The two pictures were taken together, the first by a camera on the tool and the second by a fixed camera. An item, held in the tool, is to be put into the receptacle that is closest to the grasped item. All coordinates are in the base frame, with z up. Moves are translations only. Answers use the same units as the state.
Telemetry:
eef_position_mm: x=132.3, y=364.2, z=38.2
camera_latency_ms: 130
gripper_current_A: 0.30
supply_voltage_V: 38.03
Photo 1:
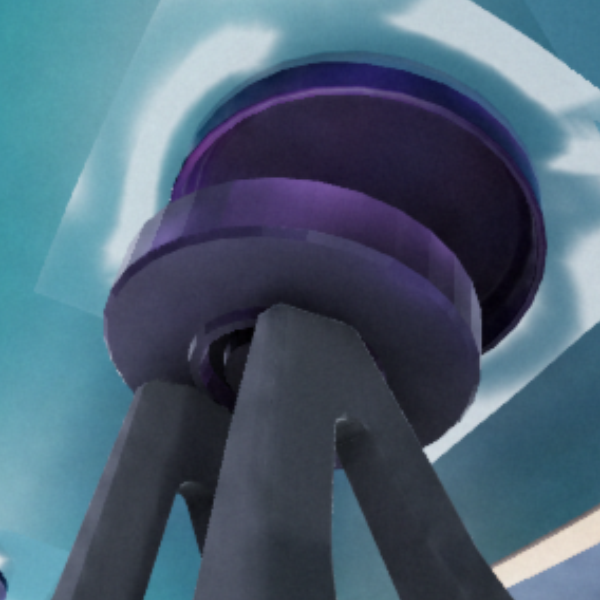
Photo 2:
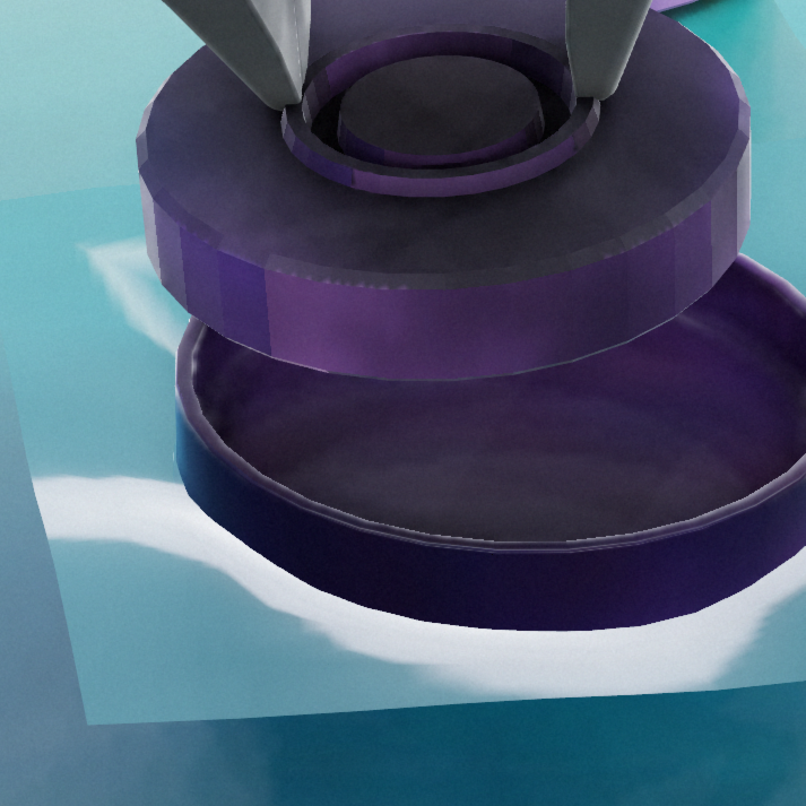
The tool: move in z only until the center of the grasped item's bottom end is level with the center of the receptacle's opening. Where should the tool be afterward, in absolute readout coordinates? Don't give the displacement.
x=132.3, y=364.2, z=26.5
